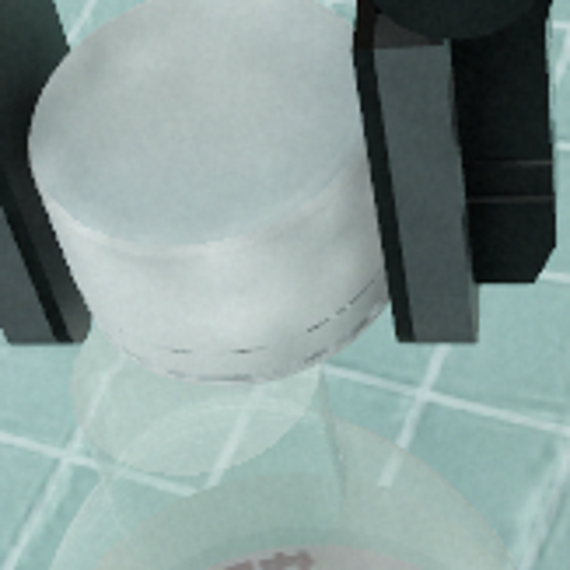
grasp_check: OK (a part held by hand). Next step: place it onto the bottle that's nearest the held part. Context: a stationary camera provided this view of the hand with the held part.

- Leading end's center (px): x=241, y=251
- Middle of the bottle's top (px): x=193, y=370
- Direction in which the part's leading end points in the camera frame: [0.30, 0.62, 0.73]
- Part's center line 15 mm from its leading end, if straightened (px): x=214, y=139
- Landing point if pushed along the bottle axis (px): x=270, y=368
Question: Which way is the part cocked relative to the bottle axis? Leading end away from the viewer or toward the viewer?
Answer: Away
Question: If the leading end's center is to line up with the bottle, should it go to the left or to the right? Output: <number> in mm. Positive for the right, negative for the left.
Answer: -8
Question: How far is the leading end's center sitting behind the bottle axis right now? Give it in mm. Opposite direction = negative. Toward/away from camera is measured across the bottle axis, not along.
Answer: -2
